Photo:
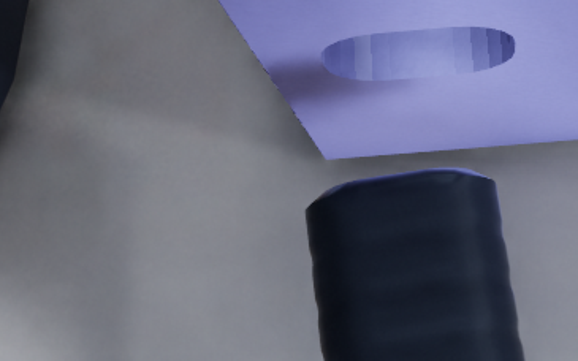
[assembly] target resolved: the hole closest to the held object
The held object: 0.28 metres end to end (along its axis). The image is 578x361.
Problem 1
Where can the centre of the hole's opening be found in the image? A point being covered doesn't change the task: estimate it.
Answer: [418, 55]
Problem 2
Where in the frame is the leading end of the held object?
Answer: [399, 190]
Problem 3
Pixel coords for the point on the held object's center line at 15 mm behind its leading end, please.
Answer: [413, 288]
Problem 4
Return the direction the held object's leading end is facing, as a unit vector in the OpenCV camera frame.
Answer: [-0.14, -0.91, 0.38]
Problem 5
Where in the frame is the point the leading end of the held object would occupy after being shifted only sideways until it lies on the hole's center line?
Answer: [427, 184]
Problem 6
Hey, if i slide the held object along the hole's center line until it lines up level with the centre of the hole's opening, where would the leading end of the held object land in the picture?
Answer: [391, 63]
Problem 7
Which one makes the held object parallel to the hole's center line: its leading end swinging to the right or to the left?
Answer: right
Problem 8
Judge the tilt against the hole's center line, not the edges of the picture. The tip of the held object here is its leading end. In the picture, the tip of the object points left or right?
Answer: left
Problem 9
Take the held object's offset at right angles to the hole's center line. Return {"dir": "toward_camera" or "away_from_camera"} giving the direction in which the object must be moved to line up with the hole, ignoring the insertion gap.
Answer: {"dir": "toward_camera"}
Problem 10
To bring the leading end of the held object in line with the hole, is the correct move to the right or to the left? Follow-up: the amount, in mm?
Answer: right, 4 mm
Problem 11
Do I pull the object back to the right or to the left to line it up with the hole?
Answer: right
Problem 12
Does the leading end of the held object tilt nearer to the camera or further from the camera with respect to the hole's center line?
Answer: further
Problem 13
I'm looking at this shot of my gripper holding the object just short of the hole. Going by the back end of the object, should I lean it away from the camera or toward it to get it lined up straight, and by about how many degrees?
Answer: Away from the camera, 4°
